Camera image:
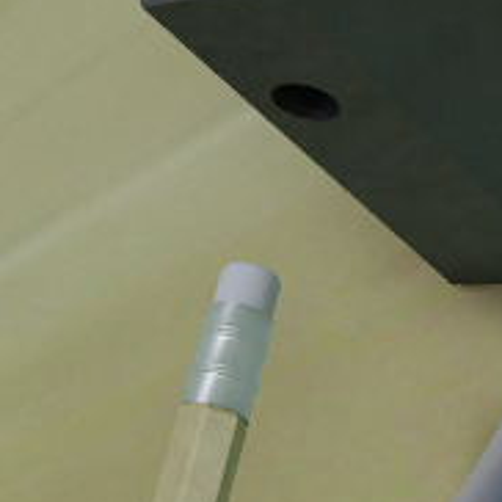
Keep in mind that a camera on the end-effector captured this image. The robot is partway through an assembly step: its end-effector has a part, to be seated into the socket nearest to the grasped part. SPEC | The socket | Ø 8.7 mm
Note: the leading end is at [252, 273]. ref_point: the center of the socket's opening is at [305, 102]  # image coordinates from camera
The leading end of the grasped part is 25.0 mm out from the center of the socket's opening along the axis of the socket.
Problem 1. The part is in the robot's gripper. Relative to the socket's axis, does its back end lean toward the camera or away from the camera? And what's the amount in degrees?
toward, 4°
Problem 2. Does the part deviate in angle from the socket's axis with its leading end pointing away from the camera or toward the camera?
away
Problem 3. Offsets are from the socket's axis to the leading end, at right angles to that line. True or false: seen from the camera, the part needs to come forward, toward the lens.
False
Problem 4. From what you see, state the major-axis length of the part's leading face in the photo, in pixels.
61 px
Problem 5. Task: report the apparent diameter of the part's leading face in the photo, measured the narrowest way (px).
25 px
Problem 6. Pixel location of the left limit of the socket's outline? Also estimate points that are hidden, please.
[270, 92]
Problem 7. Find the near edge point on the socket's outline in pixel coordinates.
[309, 86]
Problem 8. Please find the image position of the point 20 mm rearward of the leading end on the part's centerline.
[209, 433]
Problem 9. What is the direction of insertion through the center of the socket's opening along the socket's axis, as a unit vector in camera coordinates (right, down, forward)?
[0.25, -0.93, 0.26]
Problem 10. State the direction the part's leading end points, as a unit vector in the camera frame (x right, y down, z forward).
[0.24, -0.92, 0.32]
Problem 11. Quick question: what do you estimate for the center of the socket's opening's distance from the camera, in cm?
19.9 cm
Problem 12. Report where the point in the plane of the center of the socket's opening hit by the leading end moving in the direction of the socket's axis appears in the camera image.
[305, 82]
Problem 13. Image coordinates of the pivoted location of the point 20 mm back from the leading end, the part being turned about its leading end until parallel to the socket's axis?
[208, 436]
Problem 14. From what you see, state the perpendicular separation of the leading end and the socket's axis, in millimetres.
5.1 mm
